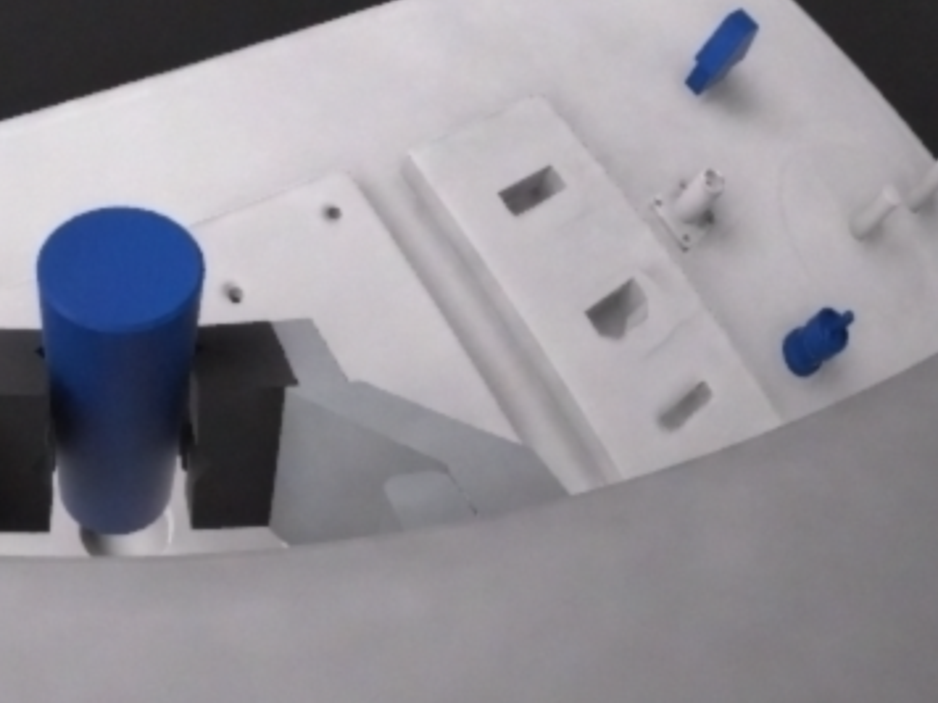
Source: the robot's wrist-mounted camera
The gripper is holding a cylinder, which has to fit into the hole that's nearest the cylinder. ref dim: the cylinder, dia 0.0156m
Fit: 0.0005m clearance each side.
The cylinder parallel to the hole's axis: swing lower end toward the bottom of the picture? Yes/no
No
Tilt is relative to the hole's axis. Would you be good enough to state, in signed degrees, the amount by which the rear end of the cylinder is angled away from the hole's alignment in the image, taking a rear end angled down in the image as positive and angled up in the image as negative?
-13°
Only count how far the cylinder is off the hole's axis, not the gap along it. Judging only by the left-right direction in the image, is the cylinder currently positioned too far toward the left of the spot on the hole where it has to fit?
Yes
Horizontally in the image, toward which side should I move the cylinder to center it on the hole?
The right.
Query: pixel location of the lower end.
(115, 486)
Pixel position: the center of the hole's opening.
(126, 525)
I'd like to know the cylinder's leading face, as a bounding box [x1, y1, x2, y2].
[59, 439, 171, 536]
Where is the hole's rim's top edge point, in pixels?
(125, 482)
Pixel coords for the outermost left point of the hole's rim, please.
(79, 526)
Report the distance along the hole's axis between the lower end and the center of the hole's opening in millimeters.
Hard to tell when looking along the axis: about 30 to 46 mm. A side view would settle it.
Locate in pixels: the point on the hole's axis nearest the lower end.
(133, 487)
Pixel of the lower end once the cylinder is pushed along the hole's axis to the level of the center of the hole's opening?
(112, 525)
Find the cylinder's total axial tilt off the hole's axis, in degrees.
13 degrees
